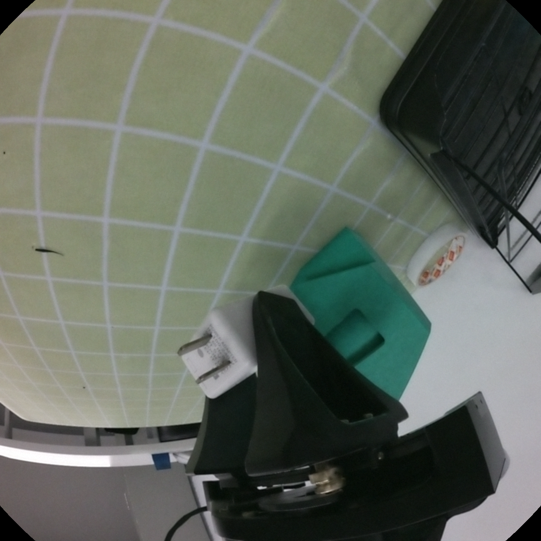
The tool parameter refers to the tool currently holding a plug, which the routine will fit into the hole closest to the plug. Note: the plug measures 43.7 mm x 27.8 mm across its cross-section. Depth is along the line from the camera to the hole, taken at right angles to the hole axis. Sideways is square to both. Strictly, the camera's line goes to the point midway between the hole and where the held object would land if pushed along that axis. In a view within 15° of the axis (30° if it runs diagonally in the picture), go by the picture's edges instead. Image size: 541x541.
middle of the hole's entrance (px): (346,345)
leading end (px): (279,323)
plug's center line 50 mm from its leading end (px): (214,357)
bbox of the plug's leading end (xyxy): [248, 283, 317, 357]
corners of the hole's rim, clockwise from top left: (310,347), (356,306), (387,342), (336,379)
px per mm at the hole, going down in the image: 1.6
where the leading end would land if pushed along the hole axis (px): (303,312)
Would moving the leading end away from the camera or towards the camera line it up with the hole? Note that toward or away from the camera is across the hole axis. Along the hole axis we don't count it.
towards
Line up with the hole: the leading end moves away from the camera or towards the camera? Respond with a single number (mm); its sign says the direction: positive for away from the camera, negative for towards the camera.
-13.1
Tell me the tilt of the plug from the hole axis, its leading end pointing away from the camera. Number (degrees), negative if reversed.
0
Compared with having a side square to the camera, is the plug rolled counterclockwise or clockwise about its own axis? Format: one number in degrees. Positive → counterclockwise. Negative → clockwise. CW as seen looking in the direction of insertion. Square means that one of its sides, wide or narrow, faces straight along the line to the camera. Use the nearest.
+12
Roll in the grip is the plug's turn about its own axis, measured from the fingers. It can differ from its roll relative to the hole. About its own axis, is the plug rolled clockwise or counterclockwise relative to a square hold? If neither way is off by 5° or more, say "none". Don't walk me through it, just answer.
none
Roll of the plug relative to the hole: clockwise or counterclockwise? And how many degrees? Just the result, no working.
clockwise, 2°
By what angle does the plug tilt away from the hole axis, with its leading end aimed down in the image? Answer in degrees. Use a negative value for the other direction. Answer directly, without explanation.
-3
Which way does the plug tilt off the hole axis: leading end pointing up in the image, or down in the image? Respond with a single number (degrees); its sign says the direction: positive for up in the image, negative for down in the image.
+3
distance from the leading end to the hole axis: 35.8 mm
